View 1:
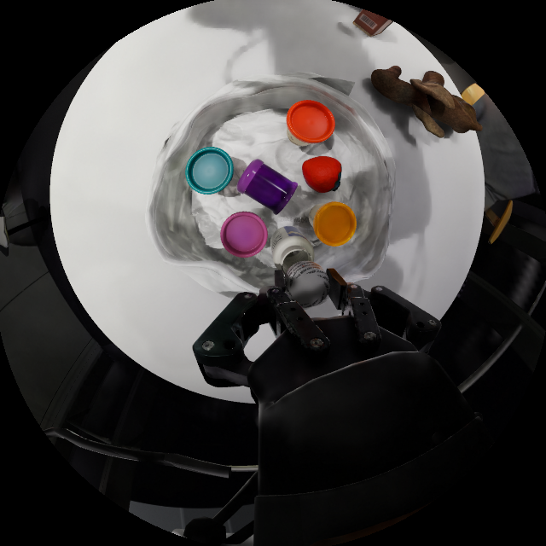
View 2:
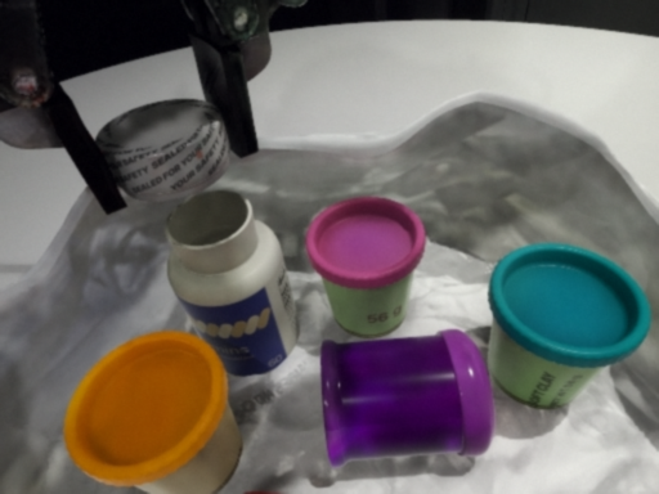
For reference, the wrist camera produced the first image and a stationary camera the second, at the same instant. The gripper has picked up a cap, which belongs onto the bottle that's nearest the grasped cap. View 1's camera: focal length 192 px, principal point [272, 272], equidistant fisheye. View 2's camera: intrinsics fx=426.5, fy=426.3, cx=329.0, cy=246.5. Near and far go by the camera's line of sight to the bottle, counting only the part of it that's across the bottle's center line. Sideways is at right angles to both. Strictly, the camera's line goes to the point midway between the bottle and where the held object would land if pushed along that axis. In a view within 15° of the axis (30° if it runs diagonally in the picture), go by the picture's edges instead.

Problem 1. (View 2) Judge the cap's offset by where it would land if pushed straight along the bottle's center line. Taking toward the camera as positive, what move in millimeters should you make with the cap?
5 mm

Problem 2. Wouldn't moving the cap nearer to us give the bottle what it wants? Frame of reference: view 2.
Yes

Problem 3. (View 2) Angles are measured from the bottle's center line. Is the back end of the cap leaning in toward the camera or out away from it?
away

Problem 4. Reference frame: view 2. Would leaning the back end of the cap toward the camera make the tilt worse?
No

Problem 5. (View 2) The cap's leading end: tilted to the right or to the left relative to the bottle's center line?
left
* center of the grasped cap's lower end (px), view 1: [304, 279]
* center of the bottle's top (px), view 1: [297, 264]
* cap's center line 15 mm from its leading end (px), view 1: [307, 287]
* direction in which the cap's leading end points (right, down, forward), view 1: [-0.03, -0.45, 0.89]
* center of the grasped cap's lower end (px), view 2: [176, 170]
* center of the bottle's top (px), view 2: [208, 217]
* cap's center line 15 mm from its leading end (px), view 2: [161, 131]
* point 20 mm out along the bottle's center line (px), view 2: [190, 172]
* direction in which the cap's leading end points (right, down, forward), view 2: [0.09, 0.73, 0.68]
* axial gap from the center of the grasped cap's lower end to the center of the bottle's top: 0.019 m
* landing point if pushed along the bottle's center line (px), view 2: [194, 212]
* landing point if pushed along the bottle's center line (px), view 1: [300, 270]

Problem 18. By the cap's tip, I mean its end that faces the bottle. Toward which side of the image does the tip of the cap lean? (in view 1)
Right

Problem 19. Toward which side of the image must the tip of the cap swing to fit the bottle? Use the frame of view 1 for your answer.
Left
